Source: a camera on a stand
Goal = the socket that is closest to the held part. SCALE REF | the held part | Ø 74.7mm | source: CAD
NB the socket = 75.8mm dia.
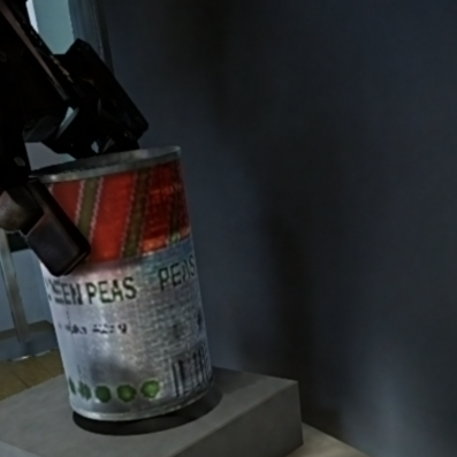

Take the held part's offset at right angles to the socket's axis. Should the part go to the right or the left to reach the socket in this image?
The right
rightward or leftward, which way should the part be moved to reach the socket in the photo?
rightward
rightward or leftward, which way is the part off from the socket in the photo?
leftward
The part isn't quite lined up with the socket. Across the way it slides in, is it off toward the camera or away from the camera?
away
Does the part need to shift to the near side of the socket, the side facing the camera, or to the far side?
near
